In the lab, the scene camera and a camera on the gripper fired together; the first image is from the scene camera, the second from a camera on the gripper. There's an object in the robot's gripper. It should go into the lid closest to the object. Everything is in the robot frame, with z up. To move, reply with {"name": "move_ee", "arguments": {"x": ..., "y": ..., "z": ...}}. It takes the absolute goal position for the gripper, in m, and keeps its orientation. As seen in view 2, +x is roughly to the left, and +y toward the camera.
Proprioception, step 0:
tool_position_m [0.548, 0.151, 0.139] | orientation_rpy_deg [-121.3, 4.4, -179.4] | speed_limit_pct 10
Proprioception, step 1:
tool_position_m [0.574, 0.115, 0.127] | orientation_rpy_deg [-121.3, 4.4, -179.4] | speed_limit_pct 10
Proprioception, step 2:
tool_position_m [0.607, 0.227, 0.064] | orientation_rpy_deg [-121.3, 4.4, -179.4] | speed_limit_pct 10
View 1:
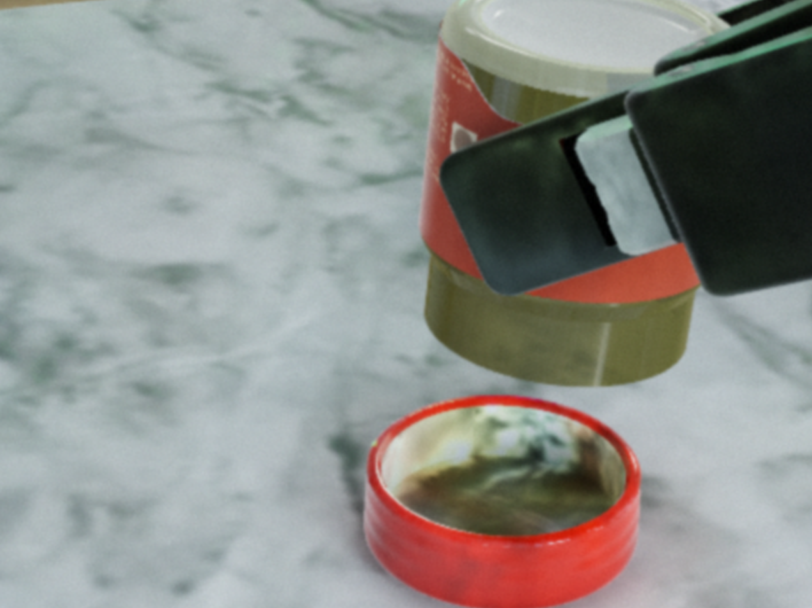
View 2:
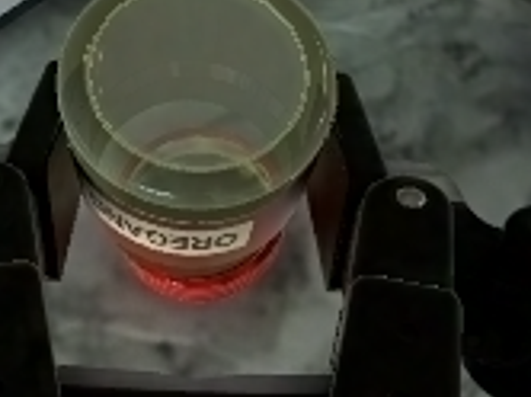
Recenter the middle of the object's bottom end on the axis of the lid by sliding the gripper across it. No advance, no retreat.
{"name": "move_ee", "arguments": {"x": 0.607, "y": 0.219, "z": 0.064}}

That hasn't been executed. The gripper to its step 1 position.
{"name": "move_ee", "arguments": {"x": 0.574, "y": 0.115, "z": 0.127}}

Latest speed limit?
10%

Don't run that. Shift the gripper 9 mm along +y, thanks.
{"name": "move_ee", "arguments": {"x": 0.607, "y": 0.236, "z": 0.064}}
